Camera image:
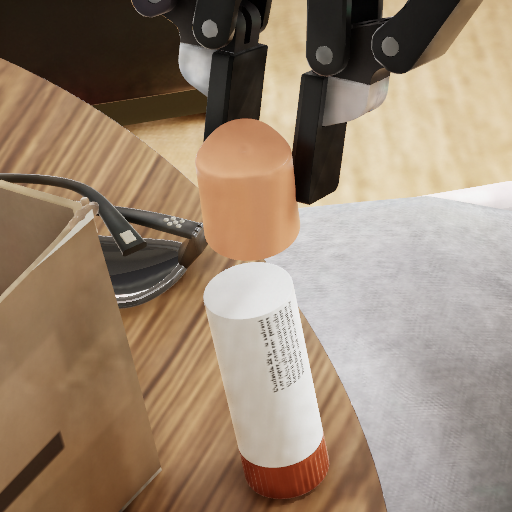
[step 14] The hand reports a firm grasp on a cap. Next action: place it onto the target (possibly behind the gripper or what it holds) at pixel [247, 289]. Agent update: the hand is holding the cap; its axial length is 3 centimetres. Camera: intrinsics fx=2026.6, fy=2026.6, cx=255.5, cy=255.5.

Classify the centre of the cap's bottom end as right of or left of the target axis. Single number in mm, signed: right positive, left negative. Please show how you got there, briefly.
Lower end at (252,228), target at (247,289)
Gap along the axis ≈ 22.6 mm
Pushed straight on, it lands at (265,289)
Its miss has a component of 17.2 px right
Scale that way ≈ 3.4 px/mm
Offset = 17.2 / 3.4 = 5.1 mm
Final answer: 5.1
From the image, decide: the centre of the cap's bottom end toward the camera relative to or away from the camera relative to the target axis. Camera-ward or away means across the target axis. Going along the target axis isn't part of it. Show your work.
Lower end at (252,228), target at (247,289)
Gap along the axis ≈ 22.6 mm
Pushed straight on, it lands at (265,289)
Its miss has a component of 3.8 px toward the camera
Scale that way ≈ 2.07 px/mm
Offset = 3.8 / 2.07 = 1.8 mm
Final answer: toward
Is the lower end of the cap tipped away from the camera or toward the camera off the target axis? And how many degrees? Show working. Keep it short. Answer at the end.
If it were straight, the cap would be seen about 54° from end-on
It's seen about 49° from end-on
Its back end leans 54 - 49 = 5° toward the camera, so its lower end points away from the camera
Final answer: away, 5°
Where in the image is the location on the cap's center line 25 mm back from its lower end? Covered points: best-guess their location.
(244,162)
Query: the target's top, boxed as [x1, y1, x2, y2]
[203, 261, 292, 319]
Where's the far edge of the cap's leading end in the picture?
(245,198)
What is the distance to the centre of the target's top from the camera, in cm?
59.7 cm
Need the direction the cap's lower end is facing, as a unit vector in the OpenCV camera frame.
[0.09, 0.74, 0.67]
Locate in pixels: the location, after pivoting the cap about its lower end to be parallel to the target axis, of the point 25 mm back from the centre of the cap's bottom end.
(237,157)
